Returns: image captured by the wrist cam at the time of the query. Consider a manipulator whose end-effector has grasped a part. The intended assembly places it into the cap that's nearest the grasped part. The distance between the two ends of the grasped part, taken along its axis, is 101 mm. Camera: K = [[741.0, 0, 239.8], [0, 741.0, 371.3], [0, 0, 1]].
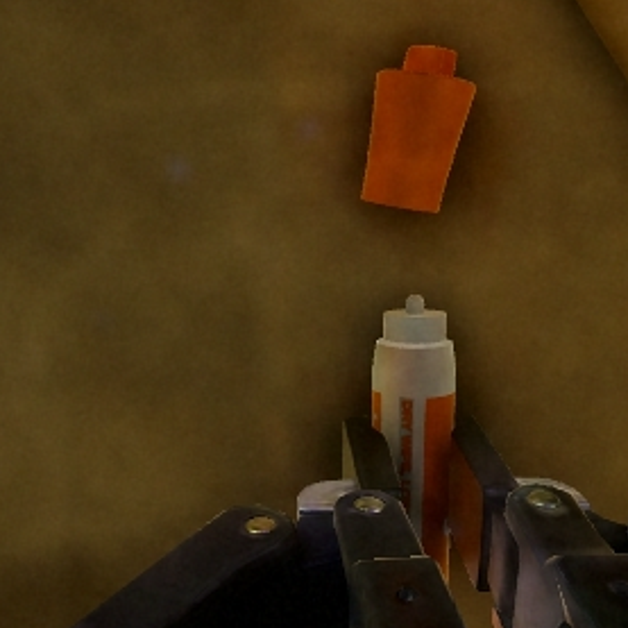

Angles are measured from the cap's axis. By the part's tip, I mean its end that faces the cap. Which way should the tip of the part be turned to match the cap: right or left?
Right
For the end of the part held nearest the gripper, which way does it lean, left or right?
right
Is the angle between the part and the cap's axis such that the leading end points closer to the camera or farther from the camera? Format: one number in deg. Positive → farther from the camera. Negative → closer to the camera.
3
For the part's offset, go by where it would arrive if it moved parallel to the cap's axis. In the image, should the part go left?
Yes
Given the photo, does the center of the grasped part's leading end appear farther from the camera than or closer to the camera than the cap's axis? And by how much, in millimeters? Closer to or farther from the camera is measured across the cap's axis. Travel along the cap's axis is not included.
Hard to tell from this view: somewhere between 13.0 mm closer and 15.0 mm farther. A closer look or another angle would help.
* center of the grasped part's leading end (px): (415, 294)
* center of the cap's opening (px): (399, 205)
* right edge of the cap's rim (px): (435, 211)
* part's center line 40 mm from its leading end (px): (410, 477)
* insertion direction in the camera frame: [0.15, -0.94, -0.31]
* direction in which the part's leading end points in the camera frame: [-0.03, -0.98, -0.22]
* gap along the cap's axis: 17.2 mm
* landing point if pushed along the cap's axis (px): (434, 210)
